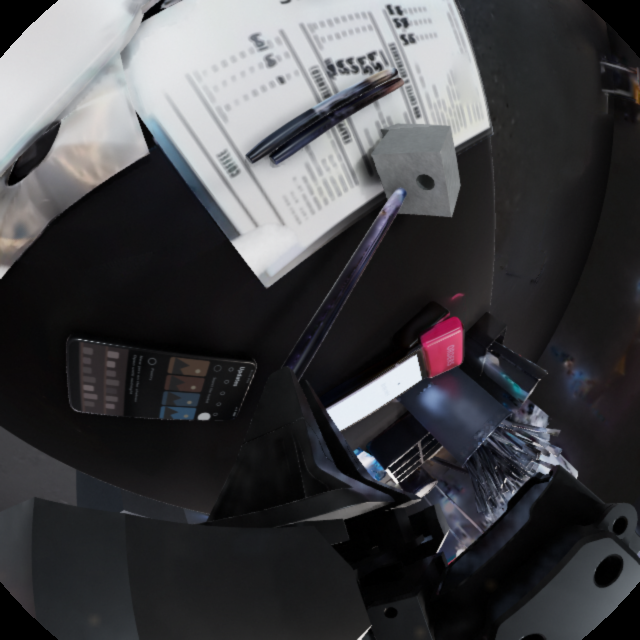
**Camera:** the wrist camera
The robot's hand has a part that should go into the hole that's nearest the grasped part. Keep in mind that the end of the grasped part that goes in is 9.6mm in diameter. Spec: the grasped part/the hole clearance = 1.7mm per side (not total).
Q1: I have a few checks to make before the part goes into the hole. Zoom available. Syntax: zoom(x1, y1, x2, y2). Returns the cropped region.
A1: zoom(350, 150, 450, 250)
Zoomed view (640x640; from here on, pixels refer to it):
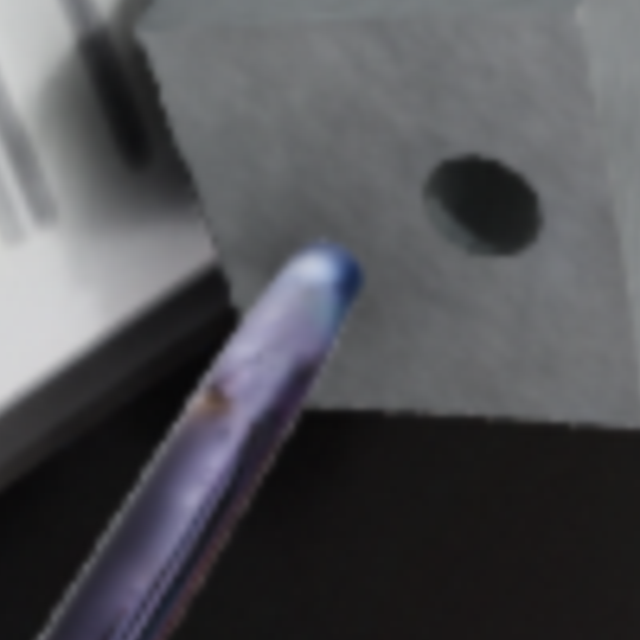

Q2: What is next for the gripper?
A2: Tilt the part's tail end 2.9 degrees to the right, pivoting on its leading end. Shift the part 11.6 mm to the right and 11.5 mm toward the viewer. Then push it straight in.

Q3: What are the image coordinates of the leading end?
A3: (330, 268)

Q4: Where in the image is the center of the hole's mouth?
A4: (481, 207)

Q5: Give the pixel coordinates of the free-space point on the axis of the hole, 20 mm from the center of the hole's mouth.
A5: (435, 317)

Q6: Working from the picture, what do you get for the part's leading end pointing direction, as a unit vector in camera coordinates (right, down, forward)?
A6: [0.50, -0.81, 0.30]

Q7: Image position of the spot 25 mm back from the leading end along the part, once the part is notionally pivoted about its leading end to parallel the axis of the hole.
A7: (256, 413)

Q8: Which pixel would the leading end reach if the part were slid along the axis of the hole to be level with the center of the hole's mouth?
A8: (347, 233)

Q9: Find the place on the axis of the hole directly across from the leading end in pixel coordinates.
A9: (467, 242)
